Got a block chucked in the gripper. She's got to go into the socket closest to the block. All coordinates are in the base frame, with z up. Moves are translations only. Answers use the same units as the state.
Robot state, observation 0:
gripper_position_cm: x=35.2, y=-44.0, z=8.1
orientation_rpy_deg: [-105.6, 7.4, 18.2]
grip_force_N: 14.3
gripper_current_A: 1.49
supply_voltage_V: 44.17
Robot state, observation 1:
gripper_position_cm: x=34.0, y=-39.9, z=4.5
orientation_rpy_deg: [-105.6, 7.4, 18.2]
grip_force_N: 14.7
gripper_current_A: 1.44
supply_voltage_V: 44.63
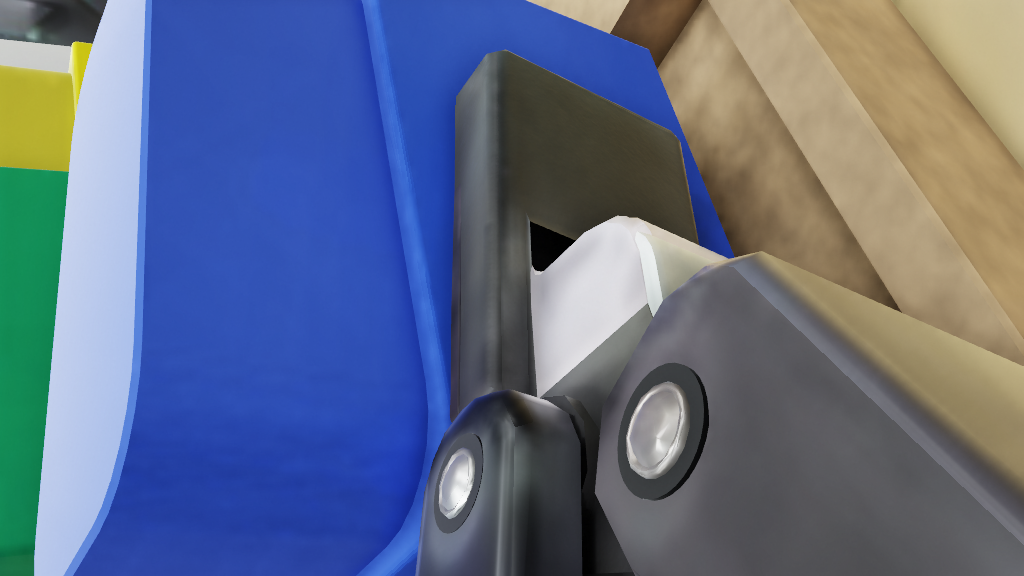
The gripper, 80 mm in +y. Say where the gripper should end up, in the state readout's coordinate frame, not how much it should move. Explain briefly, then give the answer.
Now at x=34.0, y=-39.9, z=4.5
Move by x=0.0, y=8.0, z=0.0
x: 34.0 + 0.0 = 34.0
y: -39.9 + 8.0 = -31.9
z: 4.5 + 0.0 = 4.5
Answer: x=34.0, y=-31.9, z=4.5
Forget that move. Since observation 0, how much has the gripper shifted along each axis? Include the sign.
x=-1.2, y=4.1, z=-3.6
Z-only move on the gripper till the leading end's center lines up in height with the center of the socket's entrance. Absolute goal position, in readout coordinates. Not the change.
x=34.0, y=-39.9, z=3.9
